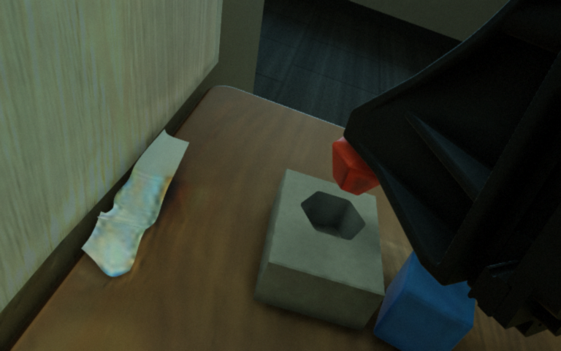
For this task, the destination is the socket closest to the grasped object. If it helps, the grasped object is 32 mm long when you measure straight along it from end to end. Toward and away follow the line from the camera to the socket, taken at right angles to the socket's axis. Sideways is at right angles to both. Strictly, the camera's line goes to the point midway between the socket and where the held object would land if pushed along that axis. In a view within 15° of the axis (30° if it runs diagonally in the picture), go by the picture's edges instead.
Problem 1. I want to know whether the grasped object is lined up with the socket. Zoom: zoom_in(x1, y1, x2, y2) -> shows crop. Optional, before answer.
zoom_in(260, 140, 390, 270)
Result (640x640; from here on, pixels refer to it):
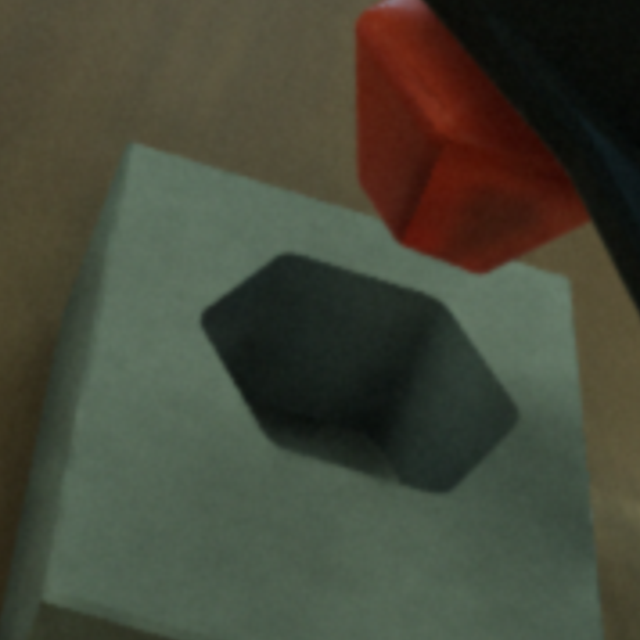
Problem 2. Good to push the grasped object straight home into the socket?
Not yet. Tilt the grasped object's back end 5.0° to the left, pivoting on its leading end. Shift the grasped object 2.5 mm further from the camera. Then push it straight in.
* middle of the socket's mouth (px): (360, 367)
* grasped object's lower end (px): (437, 213)
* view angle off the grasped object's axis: 57.7°
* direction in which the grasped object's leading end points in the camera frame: [-0.36, 0.73, 0.58]
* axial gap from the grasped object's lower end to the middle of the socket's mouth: 20.5 mm
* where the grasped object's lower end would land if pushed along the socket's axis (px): (354, 382)
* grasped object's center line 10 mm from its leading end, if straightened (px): (482, 123)
